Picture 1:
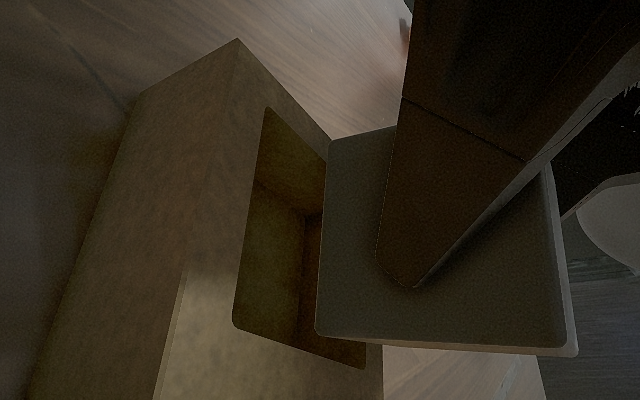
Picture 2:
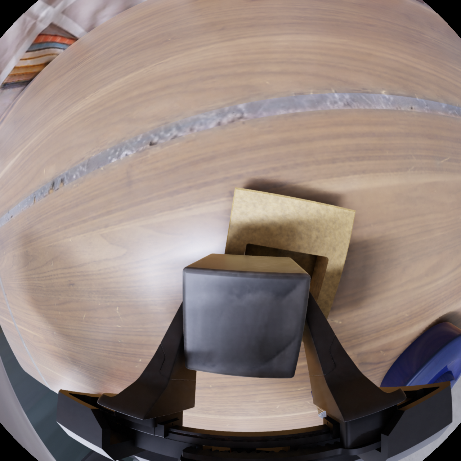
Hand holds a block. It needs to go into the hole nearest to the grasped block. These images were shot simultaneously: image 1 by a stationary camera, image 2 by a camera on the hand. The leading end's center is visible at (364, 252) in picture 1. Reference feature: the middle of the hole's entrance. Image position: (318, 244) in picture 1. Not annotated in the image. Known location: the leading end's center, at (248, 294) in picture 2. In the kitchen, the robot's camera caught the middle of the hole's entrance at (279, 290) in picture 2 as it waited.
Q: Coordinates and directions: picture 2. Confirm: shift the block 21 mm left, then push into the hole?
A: Not yet. That move goes the wrong way. Tilt the block's back end 6 degrees farther from the camera, pivoting on its leading end. Turn it 8 degrees clockwise, as seen from its back end. Shift the block 21 mm right. Then guide it straight in.
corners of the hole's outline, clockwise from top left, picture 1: (265, 102), (365, 201), (365, 371), (229, 326)
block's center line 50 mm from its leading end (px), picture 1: (543, 239)
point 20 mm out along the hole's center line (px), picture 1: (385, 230)
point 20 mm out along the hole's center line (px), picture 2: (282, 303)
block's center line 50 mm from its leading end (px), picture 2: (242, 328)
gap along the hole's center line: 4 mm
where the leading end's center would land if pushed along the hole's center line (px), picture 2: (248, 292)
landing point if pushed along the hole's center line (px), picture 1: (354, 254)
